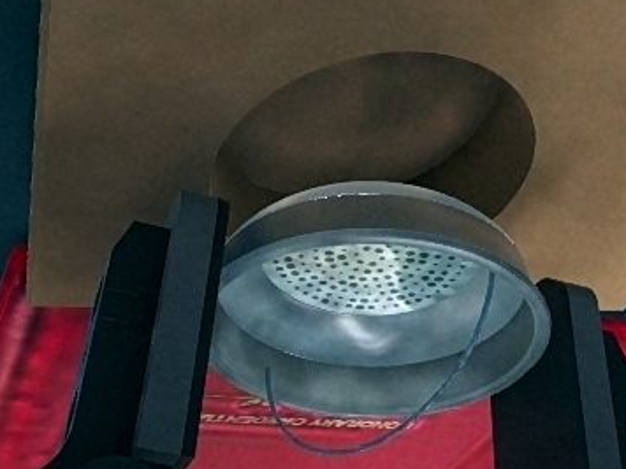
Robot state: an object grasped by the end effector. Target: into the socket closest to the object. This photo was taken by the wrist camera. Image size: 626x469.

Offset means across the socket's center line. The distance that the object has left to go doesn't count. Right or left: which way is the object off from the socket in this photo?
It's off to the left.

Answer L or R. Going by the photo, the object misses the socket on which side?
L

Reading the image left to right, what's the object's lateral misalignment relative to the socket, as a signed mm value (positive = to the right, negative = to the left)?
-4 mm

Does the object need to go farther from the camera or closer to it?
Closer to the camera, by 5 mm.

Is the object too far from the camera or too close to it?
Too far from the camera, by 5 mm.

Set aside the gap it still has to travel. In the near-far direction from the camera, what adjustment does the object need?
Move it nearer the camera.

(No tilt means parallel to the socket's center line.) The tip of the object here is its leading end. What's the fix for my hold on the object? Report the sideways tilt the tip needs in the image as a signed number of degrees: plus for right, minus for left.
-11°

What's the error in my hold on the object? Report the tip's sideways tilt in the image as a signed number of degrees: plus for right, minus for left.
11°

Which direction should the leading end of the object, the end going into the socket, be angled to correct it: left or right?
left
